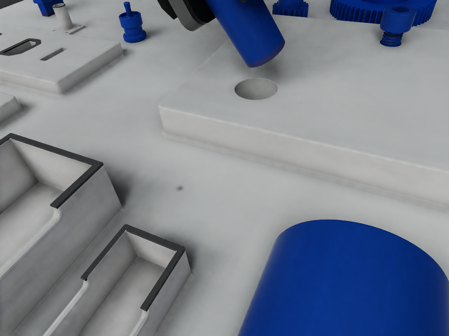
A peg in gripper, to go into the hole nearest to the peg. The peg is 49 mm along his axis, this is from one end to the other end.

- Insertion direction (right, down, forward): [0.06, 0.72, 0.69]
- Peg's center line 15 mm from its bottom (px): (244, 18)
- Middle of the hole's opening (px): (256, 88)
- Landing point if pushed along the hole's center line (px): (265, 85)
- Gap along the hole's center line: 13 mm
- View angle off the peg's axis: 68.8 degrees
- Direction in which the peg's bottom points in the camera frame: [0.55, 0.63, 0.54]
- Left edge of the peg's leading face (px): (247, 64)
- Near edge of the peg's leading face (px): (265, 63)
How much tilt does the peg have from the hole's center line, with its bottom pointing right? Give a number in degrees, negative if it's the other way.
30.1
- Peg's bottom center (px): (265, 53)
